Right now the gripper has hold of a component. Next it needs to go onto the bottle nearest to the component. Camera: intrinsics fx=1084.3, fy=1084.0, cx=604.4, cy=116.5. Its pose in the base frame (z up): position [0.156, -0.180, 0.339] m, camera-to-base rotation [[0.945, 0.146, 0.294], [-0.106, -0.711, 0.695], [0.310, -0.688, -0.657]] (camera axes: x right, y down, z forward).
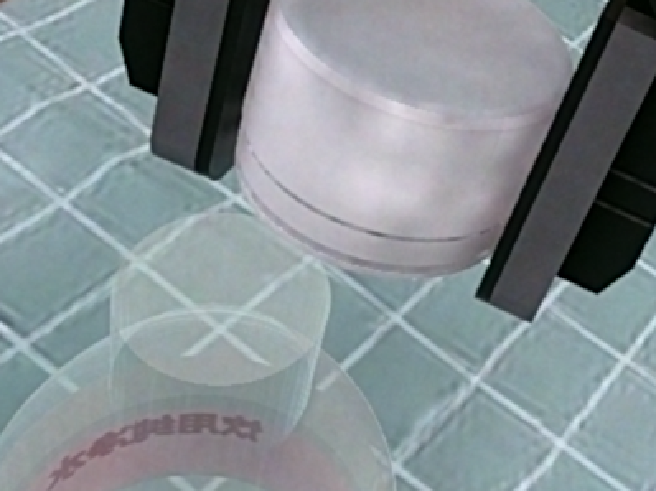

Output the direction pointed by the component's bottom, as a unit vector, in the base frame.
[-0.07, -0.15, -0.99]

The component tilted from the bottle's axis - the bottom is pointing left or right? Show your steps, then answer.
Bottom at (380, 178)
20 mm back along its center line: (430, 28)
If it were straight, that would be at (415, 44)
The difference has a component of 12.8 px right
At about 10.26 px/mm, that's 12.8 / 10.26 = 1.2 mm
Its back end leans asin(1.2 / 20) = 3° that way, so its bottom points left
Answer: left

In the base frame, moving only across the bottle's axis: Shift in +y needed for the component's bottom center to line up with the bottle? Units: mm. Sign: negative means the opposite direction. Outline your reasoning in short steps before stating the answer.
Move right ≈ -14.7 mm, along [1.00, -0.07, 0.00]
Move away from the camera ≈ 2.4 mm, along [0.07, 1.00, 0.00]
y: -14.7 × -0.07 + 2.4 × 1.0 = 3.4 mm
Answer: 3.4

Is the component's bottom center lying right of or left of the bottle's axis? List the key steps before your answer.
Bottom at (380, 178), bottle at (224, 293)
Gap along the axis ≈ 29.1 mm
Pushed straight on, it lands at (340, 326)
Its miss has a component of 120.0 px right
Scale that way ≈ 8.18 px/mm
Offset = 120.0 / 8.18 = 14.7 mm
Answer: right

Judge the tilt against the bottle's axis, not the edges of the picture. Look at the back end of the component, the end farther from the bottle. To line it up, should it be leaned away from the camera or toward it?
Toward it

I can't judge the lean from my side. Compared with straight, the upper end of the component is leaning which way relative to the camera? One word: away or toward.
away

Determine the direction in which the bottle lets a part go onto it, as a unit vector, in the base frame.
[0.00, 0.00, -1.00]

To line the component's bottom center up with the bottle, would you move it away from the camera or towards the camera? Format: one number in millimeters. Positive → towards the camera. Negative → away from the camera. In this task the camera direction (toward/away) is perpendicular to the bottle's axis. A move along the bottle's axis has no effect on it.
-2.4

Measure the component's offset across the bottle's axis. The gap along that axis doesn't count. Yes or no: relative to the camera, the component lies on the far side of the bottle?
No

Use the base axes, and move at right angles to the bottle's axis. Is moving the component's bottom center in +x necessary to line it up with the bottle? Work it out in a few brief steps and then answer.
Move right ≈ -14.7 mm, along [1.00, -0.07, 0.00]
Move away from the camera ≈ 2.4 mm, along [0.07, 1.00, 0.00]
x: -14.7 × 1.0 + 2.4 × 0.07 = -14.5 mm
Answer: no

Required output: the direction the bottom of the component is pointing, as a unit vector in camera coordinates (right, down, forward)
[-0.36, 0.78, 0.52]
